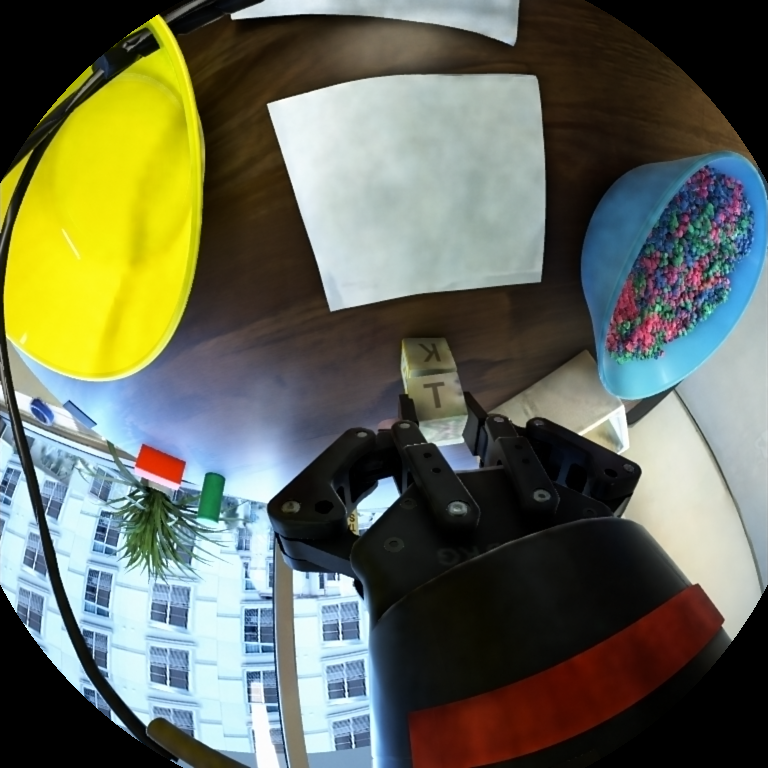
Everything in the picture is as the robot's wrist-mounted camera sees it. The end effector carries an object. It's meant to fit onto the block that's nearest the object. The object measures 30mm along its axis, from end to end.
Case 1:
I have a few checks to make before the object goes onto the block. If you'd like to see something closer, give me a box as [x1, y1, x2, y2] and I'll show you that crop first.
[330, 330, 450, 450]
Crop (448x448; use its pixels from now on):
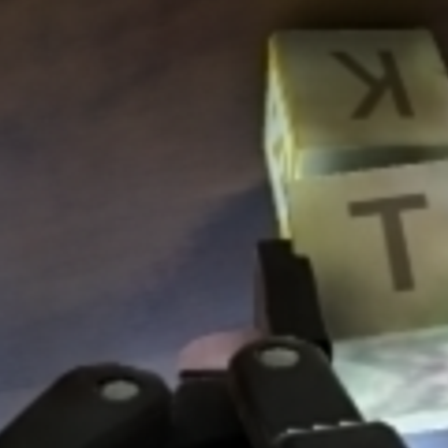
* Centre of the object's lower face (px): x=381, y=227
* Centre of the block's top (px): x=378, y=206
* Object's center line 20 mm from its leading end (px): x=400, y=328
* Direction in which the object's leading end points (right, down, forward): [-0.04, -0.75, 0.66]
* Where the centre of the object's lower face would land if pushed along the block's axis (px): x=375, y=201
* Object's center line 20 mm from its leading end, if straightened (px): x=406, y=327
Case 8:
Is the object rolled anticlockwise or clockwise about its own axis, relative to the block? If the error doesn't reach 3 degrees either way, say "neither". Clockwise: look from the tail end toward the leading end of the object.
Anticlockwise
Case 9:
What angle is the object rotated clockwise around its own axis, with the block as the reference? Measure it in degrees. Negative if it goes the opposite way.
-9
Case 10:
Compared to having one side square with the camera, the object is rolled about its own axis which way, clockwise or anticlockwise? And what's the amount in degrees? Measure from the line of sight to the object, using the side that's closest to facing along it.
6 degrees clockwise
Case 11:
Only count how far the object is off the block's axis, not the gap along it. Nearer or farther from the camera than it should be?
nearer
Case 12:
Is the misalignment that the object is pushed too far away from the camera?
No
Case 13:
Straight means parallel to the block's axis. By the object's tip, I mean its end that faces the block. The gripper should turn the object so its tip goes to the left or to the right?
So the tip goes to the left.
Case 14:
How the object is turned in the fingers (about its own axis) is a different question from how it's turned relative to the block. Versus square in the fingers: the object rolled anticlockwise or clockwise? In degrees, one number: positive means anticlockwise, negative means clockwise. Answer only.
+8
